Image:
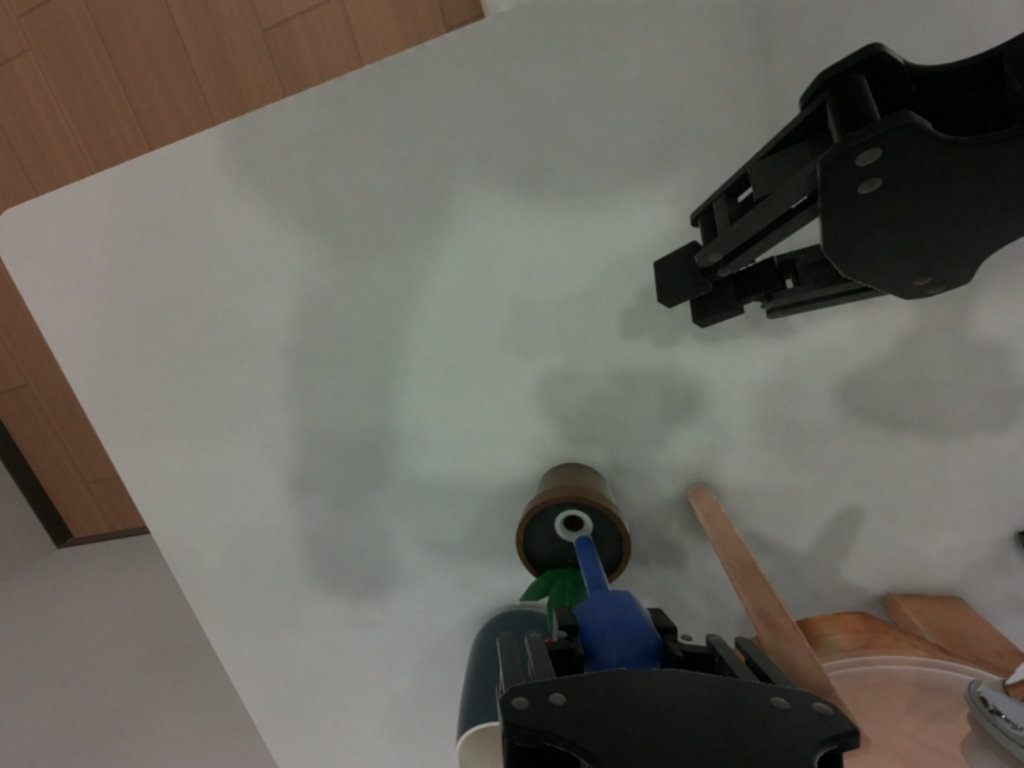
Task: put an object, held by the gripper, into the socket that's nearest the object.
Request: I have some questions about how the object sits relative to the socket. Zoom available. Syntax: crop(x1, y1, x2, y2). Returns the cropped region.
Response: crop(520, 490, 620, 590)
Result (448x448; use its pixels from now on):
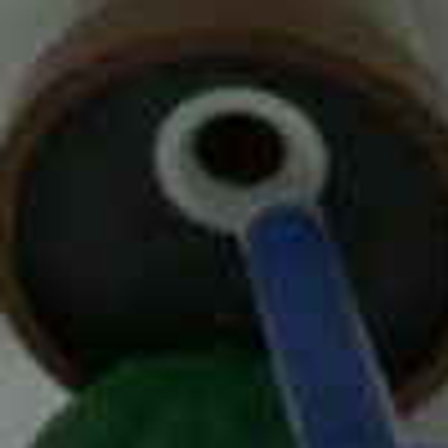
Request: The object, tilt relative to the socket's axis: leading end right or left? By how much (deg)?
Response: left, 10°
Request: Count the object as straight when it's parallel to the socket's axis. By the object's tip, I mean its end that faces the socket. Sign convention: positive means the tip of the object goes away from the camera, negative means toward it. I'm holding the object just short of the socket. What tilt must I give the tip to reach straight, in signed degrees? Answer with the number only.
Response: -6
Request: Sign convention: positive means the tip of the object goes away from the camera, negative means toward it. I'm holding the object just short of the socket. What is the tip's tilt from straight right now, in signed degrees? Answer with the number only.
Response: 6
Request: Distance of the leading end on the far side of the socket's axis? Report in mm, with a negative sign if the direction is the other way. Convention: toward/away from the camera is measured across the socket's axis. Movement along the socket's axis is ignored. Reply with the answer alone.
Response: +4.3
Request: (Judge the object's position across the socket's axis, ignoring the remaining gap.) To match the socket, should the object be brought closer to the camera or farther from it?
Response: Closer
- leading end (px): [275, 209]
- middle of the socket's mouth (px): [239, 161]
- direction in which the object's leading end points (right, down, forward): [-0.01, -0.19, 0.98]
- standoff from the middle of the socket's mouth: 3.7 mm
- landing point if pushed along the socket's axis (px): [275, 191]
